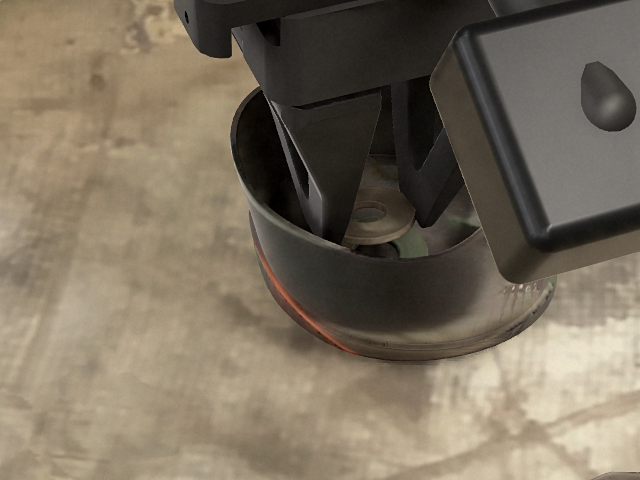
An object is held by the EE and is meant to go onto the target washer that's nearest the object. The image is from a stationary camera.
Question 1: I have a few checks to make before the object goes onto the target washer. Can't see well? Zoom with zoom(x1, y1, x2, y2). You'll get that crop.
zoom(290, 150, 500, 360)
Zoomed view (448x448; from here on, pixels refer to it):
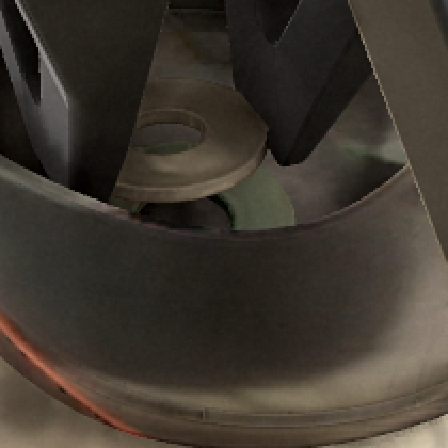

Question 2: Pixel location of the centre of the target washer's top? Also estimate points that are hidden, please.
(182, 218)

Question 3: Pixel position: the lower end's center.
(165, 146)

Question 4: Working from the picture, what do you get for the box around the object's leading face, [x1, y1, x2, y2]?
[62, 90, 269, 204]

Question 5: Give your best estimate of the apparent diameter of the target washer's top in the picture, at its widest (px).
225 px

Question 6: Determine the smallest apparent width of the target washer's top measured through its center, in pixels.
158 px

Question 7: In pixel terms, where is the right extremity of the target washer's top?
(295, 222)

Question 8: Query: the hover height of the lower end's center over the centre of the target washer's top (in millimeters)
14.9 mm

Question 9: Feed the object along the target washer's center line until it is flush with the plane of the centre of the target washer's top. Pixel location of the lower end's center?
(162, 237)

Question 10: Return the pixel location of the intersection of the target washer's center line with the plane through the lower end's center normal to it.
(186, 126)

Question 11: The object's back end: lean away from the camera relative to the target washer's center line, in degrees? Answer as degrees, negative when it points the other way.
+10

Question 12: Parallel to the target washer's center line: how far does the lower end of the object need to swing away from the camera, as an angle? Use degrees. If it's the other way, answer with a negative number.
+10

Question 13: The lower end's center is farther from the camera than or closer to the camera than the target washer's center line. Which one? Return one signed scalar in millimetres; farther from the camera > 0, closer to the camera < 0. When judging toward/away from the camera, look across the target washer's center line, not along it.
-3.4

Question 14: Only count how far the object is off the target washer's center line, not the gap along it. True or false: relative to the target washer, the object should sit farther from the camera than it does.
True

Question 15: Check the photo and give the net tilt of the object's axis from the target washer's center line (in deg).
11°
